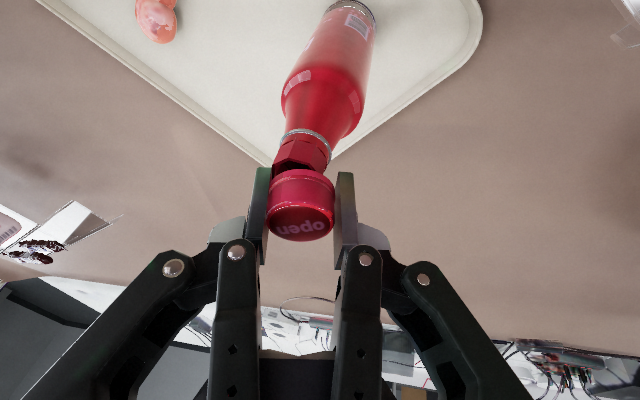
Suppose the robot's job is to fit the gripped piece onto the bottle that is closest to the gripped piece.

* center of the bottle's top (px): (296, 178)
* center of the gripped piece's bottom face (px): (301, 193)
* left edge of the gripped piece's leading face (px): (268, 186)
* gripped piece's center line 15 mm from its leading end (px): (300, 220)
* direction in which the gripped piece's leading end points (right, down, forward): [0.01, -0.76, 0.65]
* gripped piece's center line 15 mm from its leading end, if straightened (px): (293, 219)
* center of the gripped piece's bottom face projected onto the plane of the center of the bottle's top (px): (304, 184)

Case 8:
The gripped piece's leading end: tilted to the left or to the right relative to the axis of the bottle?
left

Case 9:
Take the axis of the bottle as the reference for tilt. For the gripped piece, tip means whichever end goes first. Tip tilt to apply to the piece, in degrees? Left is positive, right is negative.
-10°

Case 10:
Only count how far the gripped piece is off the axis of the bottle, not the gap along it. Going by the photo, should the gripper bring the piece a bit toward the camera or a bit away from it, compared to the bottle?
A bit toward the camera, 2 mm.

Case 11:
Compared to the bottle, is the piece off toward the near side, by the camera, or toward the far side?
Toward the far side, 2 mm.
